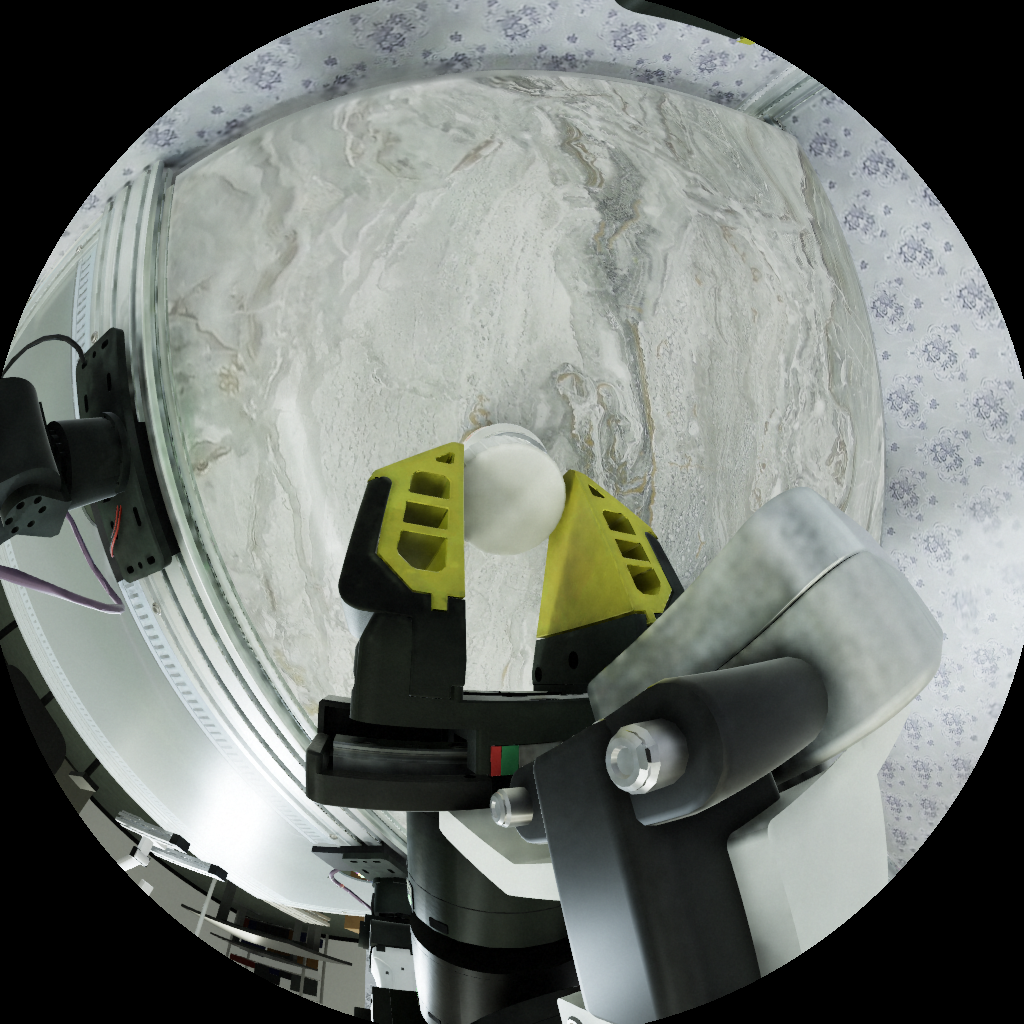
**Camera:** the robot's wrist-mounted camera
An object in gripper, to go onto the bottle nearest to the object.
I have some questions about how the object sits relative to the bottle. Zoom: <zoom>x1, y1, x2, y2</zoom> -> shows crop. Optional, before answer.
<zoom>380, 380, 560, 560</zoom>
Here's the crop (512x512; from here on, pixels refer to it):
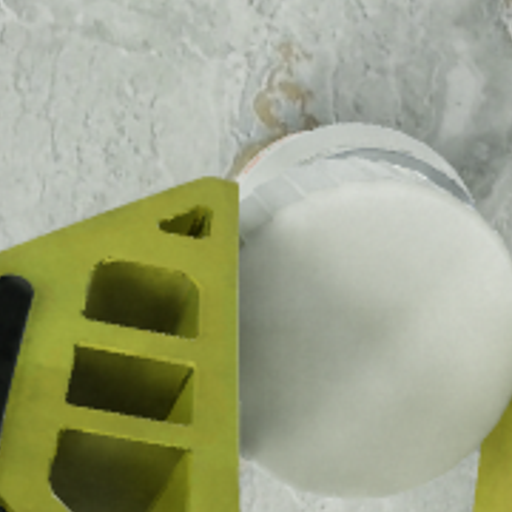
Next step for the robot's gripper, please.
Tilt the object's rear end 7° to the left and 7° toward the top of the picture, pivoting on its leading end. Shift the object 5.5 mm to the right and 3.9 mm toward the top of the picture. Then push it straight on.
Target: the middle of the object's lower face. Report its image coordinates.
(342, 312)
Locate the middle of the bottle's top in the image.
(372, 273)
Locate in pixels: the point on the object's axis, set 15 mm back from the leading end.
(372, 348)
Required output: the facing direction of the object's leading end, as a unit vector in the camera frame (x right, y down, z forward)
[-0.27, -0.34, 0.90]
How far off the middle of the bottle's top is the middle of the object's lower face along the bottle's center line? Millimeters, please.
Hard to tell from nearly end-on: probably 2 to 18 mm. A look from the side would help.
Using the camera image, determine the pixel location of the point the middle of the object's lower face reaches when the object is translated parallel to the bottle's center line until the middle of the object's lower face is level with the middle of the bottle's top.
(334, 300)
